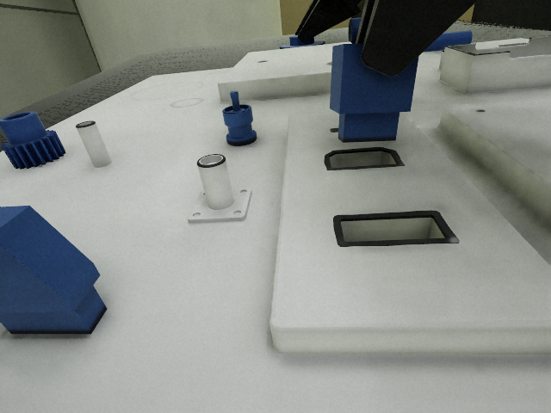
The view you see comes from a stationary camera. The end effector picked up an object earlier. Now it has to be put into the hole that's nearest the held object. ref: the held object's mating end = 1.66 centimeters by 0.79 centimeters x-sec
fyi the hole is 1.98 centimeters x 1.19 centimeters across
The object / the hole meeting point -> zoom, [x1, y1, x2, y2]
[310, 20, 470, 180]
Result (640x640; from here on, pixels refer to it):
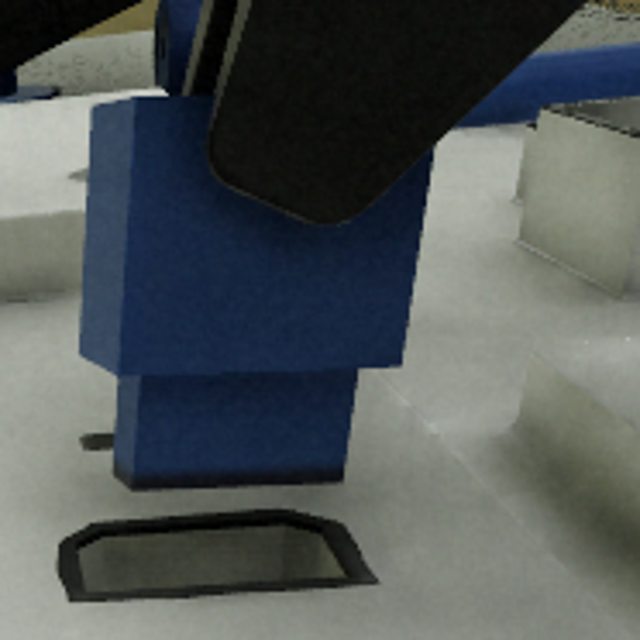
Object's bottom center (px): (220, 476)
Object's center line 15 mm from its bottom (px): (240, 274)
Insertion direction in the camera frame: [0.10, 0.84, 0.54]
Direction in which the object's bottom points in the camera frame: [0.02, 0.91, 0.42]

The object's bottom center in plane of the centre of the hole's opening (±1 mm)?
No
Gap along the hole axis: 5.0 mm
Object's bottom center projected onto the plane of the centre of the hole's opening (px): (217, 534)

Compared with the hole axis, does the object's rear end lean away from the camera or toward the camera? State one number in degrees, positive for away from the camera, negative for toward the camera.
9

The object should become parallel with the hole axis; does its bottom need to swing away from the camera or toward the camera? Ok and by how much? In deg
Away, 9 deg

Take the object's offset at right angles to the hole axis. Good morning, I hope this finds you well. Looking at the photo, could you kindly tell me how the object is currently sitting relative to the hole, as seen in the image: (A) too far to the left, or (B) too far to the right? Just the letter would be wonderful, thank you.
B

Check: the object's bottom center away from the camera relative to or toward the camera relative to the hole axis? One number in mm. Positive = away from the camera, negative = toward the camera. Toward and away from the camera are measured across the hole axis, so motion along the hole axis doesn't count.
3.5

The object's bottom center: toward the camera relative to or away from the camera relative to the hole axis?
Away

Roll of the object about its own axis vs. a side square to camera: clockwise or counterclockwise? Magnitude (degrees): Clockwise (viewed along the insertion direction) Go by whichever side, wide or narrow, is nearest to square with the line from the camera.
Counterclockwise, 20 deg

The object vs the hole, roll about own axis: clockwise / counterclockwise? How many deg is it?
Counterclockwise, 9 deg

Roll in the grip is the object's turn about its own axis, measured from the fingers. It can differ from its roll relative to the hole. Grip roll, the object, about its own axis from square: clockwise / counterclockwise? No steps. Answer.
Counterclockwise

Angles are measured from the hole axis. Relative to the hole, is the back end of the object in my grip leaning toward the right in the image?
Yes

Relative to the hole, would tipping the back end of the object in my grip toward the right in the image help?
No
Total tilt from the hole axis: 9 deg
